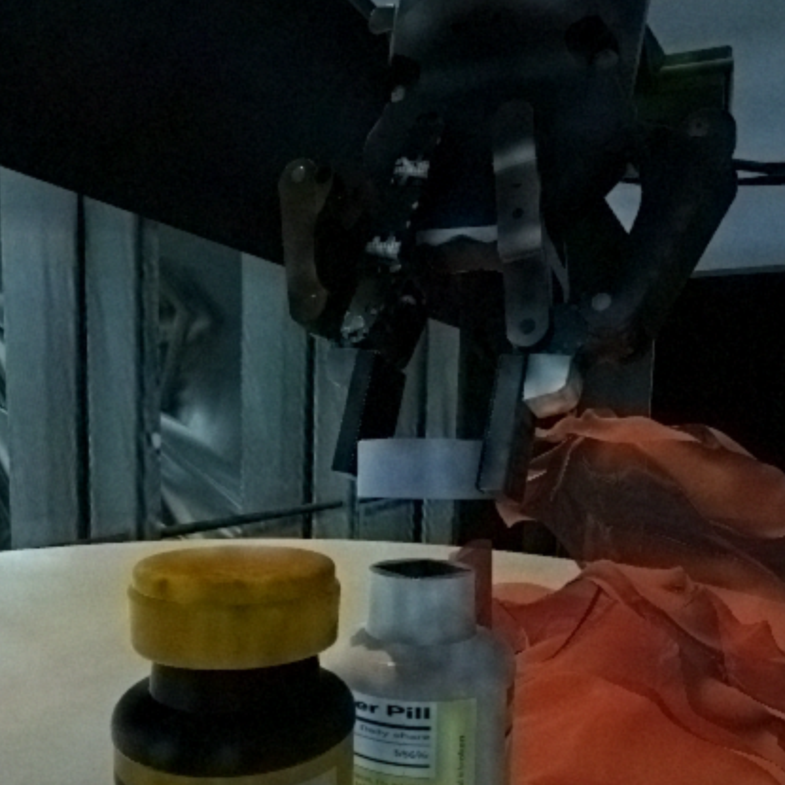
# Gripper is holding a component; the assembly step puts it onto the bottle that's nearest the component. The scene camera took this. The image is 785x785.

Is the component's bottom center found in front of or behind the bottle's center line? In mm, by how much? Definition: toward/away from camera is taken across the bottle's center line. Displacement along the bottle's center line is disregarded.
Can't tell exactly from this view: somewhere between 8.0 mm in front and 4.0 mm behind. A closer look or another angle would help.
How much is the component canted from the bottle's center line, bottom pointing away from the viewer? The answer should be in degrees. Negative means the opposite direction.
-4
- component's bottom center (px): (426,496)
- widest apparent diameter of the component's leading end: 138 px
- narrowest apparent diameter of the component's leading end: 3 px
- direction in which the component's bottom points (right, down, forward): [-0.01, 1.00, 0.04]
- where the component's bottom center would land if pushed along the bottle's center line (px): (425,569)
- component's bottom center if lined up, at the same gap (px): (422,496)
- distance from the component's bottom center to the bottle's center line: 2.3 mm
